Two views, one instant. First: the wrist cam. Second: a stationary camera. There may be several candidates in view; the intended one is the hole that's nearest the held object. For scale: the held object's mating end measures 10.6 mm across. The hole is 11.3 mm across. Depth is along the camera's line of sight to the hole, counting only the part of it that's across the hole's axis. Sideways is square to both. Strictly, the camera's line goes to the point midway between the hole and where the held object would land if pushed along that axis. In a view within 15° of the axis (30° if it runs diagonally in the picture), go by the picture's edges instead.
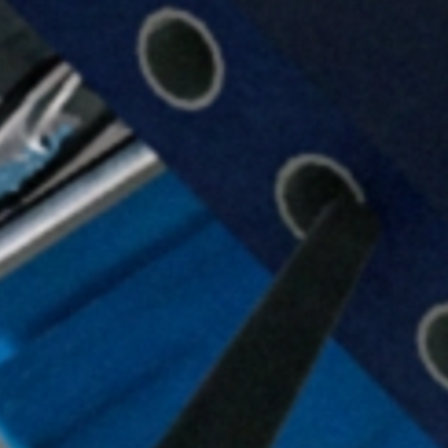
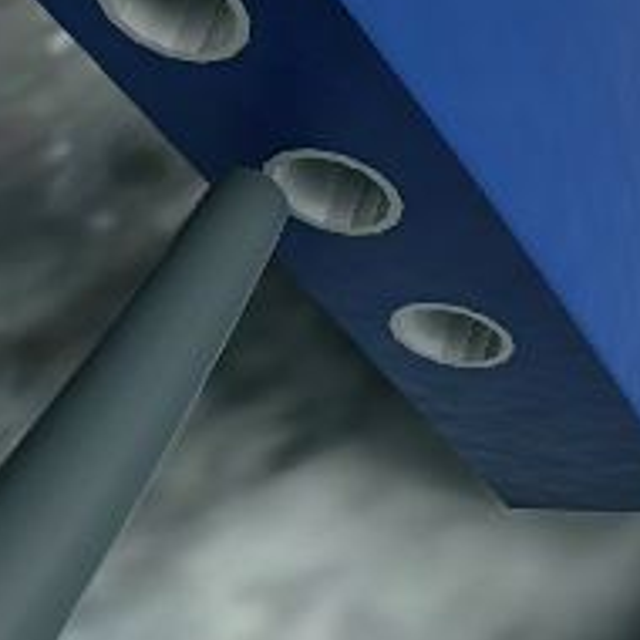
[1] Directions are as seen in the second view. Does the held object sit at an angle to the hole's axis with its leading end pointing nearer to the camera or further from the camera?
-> Further
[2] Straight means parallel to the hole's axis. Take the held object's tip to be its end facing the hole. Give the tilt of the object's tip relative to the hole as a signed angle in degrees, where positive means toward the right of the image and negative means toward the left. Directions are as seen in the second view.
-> +6°
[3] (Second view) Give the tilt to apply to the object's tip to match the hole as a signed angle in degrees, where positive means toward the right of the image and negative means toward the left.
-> -6°
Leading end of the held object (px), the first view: [352, 222]
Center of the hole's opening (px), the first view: [320, 203]
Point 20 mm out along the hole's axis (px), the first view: [232, 271]
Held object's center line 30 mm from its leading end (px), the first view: [252, 387]
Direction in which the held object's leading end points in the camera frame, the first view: [0.43, -0.66, 0.61]
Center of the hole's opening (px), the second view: [331, 193]
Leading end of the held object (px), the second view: [250, 198]
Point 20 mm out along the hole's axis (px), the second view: [256, 389]
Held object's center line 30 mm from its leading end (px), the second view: [91, 454]
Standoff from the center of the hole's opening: 4 mm
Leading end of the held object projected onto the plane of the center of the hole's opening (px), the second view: [263, 166]
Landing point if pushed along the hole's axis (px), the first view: [367, 210]
